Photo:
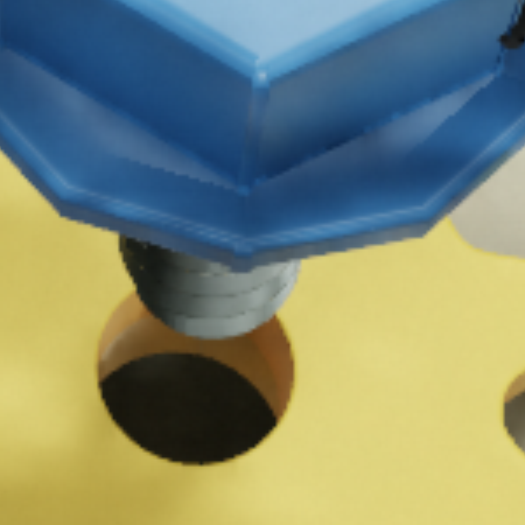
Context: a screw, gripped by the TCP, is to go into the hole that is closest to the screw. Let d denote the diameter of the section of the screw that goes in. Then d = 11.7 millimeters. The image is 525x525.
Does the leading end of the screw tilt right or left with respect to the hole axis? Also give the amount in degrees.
right, 2.8 degrees
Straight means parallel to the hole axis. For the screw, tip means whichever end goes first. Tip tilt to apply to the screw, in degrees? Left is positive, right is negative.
+2.8°
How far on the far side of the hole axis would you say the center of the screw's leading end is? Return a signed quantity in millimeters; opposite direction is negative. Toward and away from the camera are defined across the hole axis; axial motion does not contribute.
+3.3
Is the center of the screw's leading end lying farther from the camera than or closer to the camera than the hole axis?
farther
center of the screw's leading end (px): (214, 263)
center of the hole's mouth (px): (195, 366)
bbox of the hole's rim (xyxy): [96, 271, 293, 464]
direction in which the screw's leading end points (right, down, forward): [0.02, 0.43, 0.90]
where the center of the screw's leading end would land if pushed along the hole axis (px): (197, 318)
